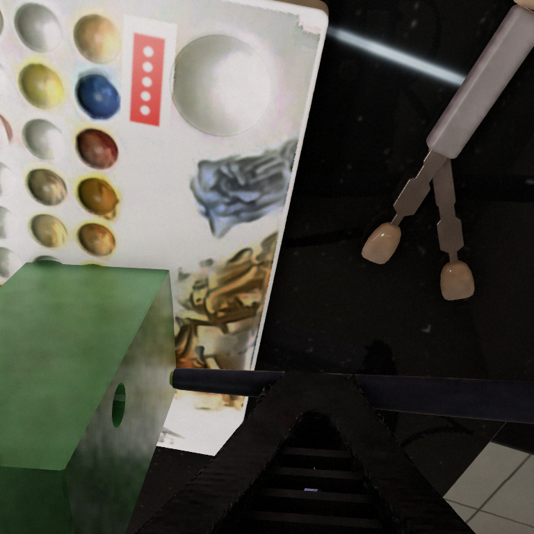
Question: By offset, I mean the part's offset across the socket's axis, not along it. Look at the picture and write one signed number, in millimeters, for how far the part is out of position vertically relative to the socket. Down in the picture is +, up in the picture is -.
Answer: -6.5 mm
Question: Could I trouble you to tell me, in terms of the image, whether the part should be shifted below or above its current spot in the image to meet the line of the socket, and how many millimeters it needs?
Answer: Below, 6.5 mm
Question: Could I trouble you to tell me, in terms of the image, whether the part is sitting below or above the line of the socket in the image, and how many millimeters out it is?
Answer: Above, 6.5 mm
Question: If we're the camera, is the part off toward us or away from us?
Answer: away from us
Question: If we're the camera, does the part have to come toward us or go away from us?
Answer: toward us
